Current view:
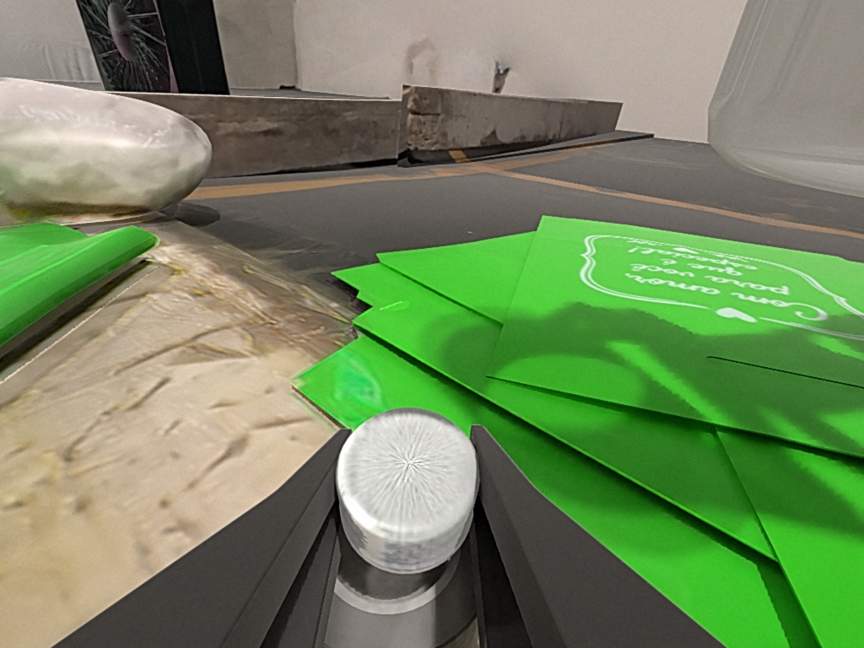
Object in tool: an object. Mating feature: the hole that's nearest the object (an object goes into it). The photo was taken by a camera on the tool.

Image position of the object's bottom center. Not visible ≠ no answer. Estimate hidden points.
[407, 501]
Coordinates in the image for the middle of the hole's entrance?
[391, 538]
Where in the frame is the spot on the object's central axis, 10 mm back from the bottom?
[408, 480]
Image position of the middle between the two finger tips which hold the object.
[410, 444]
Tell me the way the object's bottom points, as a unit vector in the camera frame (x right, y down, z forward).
[-0.05, 0.73, 0.68]
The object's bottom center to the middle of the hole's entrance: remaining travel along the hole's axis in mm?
18.5 mm
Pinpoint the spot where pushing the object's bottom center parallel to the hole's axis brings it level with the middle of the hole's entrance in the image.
[405, 548]
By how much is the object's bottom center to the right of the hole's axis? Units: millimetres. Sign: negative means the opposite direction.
3.9
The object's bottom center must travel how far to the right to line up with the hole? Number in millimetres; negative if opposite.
-3.9
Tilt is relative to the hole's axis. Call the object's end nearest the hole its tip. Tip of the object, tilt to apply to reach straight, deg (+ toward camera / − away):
13°
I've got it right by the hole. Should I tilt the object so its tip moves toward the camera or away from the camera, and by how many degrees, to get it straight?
Tip toward the camera, 13°
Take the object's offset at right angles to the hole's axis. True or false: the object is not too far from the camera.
True
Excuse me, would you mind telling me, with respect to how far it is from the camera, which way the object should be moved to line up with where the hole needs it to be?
Farther from the camera
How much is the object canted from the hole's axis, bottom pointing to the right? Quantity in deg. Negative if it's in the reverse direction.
1
